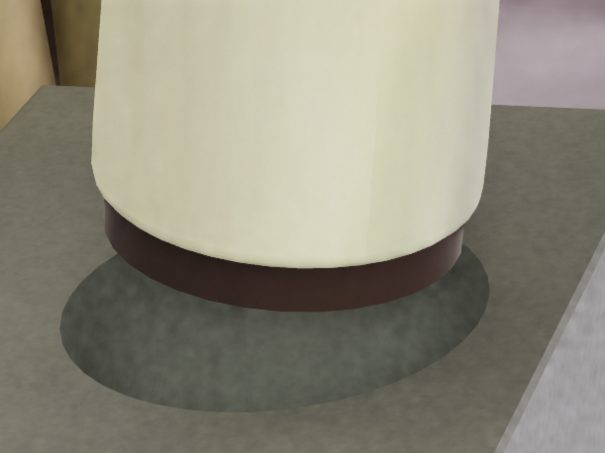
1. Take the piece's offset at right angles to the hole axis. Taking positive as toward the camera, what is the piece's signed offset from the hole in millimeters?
+1.0 mm
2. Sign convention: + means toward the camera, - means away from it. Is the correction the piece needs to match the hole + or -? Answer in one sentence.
The correction is -.
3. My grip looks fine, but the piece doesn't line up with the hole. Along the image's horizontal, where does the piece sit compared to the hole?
To the right of it.
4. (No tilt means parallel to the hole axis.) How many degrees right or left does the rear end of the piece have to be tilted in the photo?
9° left.
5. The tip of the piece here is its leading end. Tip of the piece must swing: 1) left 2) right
2
